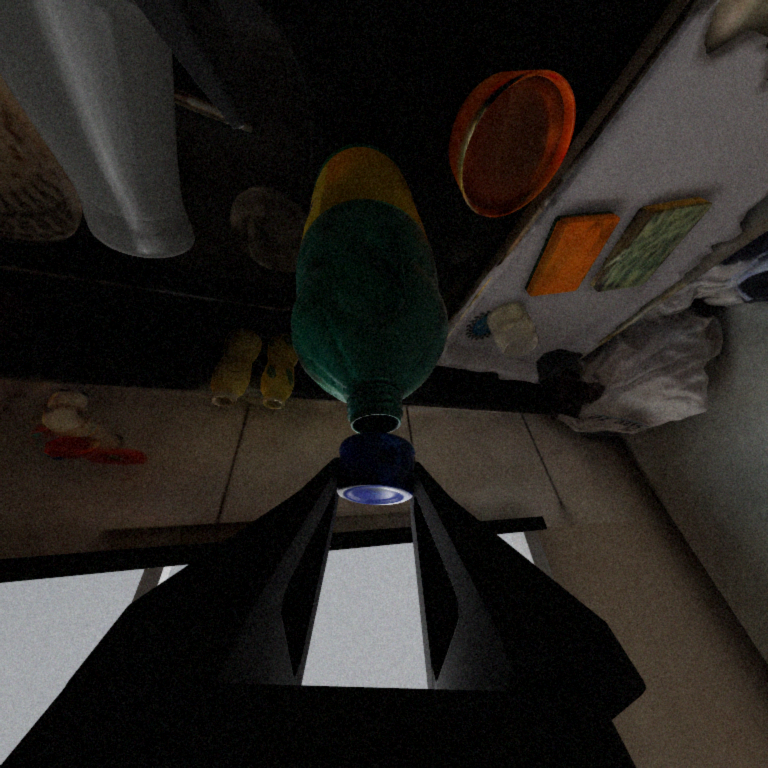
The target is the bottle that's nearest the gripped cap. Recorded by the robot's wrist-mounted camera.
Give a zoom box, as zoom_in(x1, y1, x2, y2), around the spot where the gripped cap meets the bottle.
zoom_in(300, 320, 480, 500)
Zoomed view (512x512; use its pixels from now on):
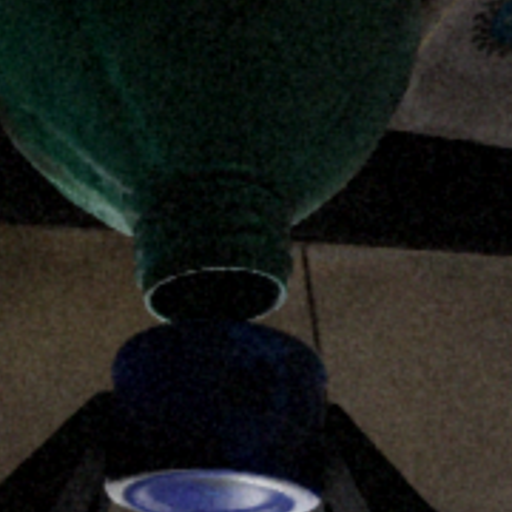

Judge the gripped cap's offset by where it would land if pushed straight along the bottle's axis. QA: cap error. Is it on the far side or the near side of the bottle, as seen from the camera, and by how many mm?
Near side, 8.7 mm

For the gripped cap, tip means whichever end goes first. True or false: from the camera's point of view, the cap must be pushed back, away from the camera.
True

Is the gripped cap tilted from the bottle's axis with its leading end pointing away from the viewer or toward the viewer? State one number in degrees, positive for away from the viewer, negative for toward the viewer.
5.5

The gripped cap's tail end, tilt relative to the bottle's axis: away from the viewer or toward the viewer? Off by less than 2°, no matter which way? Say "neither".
toward
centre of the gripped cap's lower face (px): (219, 368)
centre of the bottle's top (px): (216, 299)
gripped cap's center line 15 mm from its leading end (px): (214, 462)
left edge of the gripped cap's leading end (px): (114, 365)
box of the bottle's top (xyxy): [143, 266, 288, 327]
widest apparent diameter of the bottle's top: 145 px
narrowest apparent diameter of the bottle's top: 61 px
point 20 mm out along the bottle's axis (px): (222, 407)

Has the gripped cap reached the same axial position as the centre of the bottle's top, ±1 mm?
no
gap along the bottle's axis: 16.1 mm
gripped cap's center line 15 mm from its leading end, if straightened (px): (225, 465)
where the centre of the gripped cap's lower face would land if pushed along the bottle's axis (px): (214, 279)
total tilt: 8.2°
